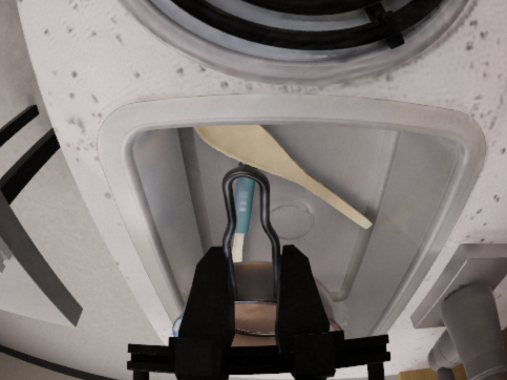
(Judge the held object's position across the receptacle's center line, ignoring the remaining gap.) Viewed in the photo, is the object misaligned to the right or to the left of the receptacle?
Left
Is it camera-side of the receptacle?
Yes.
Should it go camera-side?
No.
